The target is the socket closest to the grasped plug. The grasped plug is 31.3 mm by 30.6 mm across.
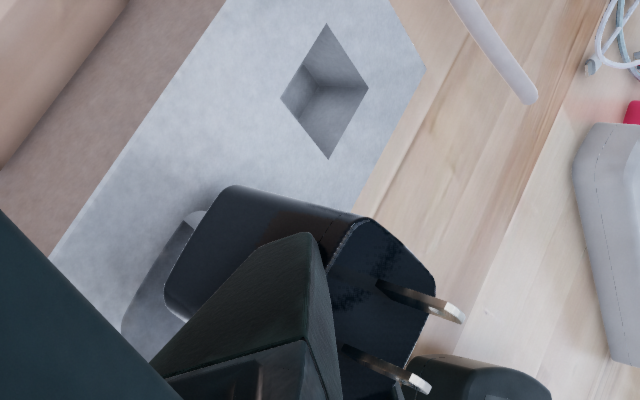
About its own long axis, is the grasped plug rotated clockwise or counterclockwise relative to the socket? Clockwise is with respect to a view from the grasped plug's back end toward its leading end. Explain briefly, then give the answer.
Across its leading end, its midline runs from [202, 333] to [275, 209]
Matched to the socket, that would run from [199, 331] to [277, 212]
So it's rolled about 4° counterclockwise
Final answer: counterclockwise
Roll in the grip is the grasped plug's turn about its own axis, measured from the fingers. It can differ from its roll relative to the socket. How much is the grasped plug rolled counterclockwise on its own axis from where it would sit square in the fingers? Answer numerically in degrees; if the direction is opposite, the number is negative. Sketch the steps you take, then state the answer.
Across its leading end, its midline runs from [202, 333] to [275, 209]
Square in the fingers, that would run from [191, 324] to [284, 219]
So it's rolled about 14° counterclockwise
Final answer: 14
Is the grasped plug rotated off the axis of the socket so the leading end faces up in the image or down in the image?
up
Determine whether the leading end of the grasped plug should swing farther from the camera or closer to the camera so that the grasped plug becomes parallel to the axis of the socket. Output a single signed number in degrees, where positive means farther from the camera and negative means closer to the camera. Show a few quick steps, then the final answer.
If it were straight, the grasped plug would be seen about 45° from end-on
It's seen about 40° from end-on
Its back end leans 45 - 40 = 5° closer to the camera, so its leading end points farther from the camera
Final answer: -5
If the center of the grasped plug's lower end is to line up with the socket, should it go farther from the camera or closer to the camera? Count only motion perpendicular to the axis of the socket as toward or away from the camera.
closer
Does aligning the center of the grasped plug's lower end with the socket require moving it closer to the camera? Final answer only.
yes
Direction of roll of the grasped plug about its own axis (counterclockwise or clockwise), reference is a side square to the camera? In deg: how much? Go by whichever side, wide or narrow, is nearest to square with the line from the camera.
clockwise, 11°
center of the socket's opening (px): [202, 303]
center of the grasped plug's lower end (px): [239, 270]
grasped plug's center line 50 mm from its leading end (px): [421, 341]
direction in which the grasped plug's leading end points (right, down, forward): [-0.67, -0.17, 0.72]
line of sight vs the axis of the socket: 43°
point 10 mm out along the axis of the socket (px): [234, 315]
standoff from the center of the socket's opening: 5.8 mm
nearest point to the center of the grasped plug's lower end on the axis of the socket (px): [220, 310]
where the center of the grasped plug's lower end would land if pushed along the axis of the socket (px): [221, 264]
